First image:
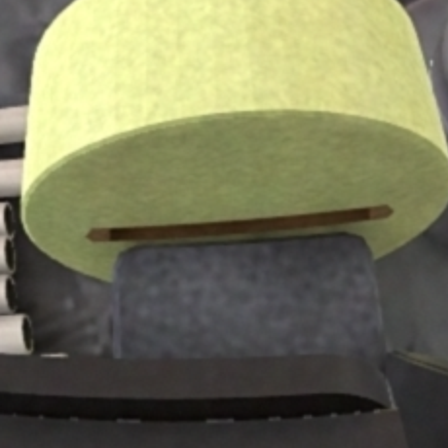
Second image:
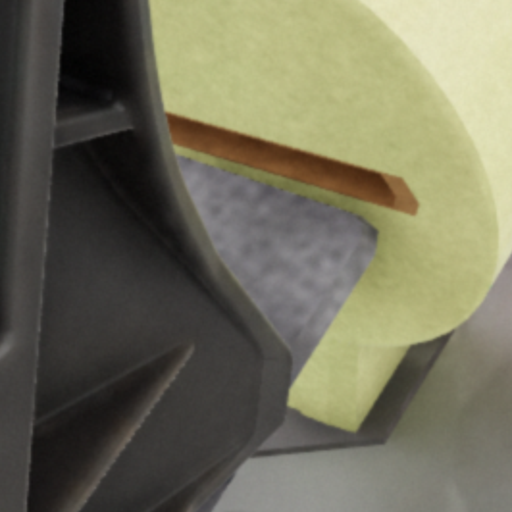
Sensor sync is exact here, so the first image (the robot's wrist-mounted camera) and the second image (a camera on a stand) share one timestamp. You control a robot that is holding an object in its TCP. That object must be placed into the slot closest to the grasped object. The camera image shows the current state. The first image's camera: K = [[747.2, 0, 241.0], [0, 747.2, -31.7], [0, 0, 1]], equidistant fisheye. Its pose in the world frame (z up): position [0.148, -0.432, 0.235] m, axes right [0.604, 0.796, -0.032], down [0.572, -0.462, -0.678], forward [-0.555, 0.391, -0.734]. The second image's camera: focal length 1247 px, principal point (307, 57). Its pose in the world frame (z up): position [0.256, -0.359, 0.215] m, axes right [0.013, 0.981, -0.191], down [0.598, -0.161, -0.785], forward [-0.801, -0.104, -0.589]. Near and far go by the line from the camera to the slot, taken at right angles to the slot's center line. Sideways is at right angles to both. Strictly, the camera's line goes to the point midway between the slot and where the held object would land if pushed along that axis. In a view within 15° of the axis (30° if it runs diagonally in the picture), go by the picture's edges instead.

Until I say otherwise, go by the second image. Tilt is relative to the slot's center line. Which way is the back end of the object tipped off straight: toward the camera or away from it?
The back end is tipped away from the camera.

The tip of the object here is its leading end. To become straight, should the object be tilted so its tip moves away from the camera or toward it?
It should be tilted so its tip moves away from the camera.

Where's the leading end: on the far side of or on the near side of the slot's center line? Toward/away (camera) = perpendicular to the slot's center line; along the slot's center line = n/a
Far side

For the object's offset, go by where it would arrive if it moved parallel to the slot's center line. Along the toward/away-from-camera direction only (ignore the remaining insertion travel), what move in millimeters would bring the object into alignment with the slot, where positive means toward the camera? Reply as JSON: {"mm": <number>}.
{"mm": 4.7}

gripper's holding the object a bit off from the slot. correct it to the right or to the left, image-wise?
to the left

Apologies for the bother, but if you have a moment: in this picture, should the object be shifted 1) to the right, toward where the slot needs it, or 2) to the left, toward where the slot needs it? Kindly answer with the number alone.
2

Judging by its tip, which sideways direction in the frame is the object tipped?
Left

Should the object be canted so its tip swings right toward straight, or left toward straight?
Right

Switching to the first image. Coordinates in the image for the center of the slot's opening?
(240, 226)

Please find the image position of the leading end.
(241, 239)

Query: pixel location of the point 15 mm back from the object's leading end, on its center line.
(246, 301)

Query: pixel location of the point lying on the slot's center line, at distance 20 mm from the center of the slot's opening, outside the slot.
(248, 310)

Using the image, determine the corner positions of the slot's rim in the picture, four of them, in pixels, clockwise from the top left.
(101, 229), (379, 206), (374, 219), (106, 240)

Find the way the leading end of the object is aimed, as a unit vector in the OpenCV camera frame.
[-0.07, -0.79, 0.61]

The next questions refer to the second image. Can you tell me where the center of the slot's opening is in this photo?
(238, 147)

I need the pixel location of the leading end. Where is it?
(243, 176)

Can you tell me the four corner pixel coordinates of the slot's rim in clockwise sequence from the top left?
(98, 93), (392, 177), (398, 209), (108, 123)

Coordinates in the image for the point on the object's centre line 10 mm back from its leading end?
(212, 217)

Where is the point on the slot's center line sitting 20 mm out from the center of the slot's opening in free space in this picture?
(170, 225)

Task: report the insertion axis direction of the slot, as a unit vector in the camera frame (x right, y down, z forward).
[0.51, -0.59, 0.62]

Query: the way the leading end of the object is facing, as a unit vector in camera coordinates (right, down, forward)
[0.51, -0.66, 0.56]

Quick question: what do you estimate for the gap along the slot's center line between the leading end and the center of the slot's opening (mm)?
0.6

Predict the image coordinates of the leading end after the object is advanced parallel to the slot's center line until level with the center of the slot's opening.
(245, 173)

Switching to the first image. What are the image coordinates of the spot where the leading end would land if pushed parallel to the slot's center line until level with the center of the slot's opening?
(241, 237)

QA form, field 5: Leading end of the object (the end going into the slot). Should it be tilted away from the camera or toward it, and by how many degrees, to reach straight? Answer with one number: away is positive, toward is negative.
5°

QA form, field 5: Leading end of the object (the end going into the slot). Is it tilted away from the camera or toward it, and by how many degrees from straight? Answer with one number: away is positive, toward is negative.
-5°

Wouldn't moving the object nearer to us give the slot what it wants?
Yes

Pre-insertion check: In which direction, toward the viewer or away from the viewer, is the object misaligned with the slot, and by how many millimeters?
Away from the viewer, 6.2 mm
